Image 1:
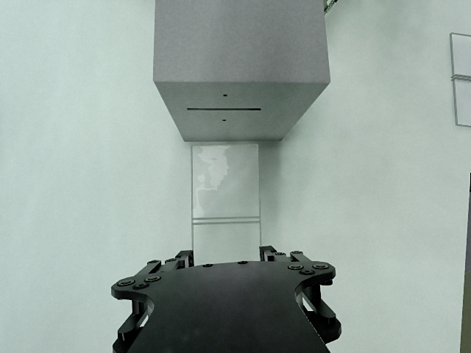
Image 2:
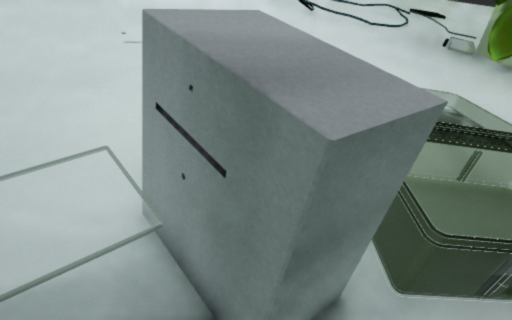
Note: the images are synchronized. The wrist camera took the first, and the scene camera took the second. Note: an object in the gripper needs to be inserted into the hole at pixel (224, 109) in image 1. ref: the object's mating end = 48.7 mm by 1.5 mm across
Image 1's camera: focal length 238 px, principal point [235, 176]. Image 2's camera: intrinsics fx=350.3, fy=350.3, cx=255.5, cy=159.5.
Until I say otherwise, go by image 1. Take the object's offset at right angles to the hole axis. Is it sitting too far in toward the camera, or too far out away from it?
Too far out away from it
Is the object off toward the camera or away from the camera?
away from the camera
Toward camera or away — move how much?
14.0 mm toward the camera.
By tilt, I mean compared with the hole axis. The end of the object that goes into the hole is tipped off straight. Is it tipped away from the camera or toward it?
toward
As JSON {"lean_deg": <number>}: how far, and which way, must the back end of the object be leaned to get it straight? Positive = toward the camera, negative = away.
{"lean_deg": 5}
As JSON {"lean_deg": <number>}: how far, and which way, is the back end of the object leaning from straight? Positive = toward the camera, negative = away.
{"lean_deg": -5}
